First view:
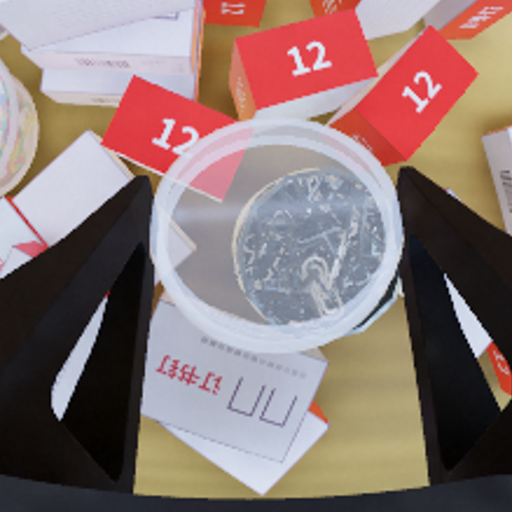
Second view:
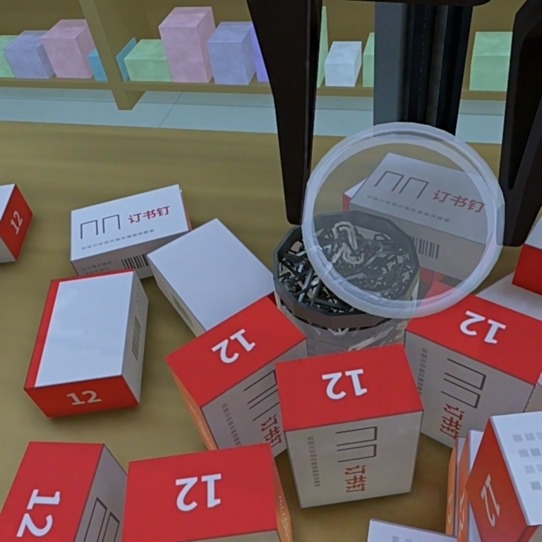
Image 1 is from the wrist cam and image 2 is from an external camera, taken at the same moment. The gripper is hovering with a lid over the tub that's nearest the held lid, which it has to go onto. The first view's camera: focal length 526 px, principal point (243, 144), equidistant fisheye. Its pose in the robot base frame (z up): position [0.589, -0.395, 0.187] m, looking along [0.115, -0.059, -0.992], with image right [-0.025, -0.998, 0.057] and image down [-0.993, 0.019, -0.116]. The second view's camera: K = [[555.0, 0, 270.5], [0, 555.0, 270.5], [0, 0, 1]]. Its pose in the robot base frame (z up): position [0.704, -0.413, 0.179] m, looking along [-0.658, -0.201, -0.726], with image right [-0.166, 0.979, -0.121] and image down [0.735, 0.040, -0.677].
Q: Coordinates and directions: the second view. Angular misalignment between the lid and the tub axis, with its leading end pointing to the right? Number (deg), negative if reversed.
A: -4
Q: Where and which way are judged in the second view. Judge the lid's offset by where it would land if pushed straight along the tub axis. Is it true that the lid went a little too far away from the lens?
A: No
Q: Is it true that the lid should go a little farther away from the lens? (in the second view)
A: Yes
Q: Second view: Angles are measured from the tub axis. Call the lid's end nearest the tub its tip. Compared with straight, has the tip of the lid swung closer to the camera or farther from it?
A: farther
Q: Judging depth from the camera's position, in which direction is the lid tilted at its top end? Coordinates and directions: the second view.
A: Toward the camera's position
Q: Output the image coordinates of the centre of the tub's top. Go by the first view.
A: (326, 255)
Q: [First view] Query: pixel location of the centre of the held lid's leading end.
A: (276, 233)
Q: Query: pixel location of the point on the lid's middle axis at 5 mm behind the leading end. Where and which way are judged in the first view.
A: (276, 223)
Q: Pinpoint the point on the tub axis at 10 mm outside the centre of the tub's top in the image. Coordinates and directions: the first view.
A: (334, 259)
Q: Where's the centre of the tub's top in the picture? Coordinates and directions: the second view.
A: (344, 258)
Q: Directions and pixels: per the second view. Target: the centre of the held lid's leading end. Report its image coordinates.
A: (398, 222)
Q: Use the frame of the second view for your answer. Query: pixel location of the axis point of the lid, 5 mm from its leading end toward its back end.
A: (400, 217)
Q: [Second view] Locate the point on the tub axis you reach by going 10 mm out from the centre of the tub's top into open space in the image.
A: (343, 237)
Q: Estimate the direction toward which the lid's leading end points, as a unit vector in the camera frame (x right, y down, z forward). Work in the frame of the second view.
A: [0.09, 0.22, 0.97]
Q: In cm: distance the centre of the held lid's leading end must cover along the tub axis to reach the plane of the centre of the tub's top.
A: 2.41 cm
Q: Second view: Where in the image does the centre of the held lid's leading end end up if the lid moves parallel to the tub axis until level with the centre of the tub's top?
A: (394, 278)
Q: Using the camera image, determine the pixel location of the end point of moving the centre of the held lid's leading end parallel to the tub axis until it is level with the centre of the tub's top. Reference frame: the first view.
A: (265, 229)
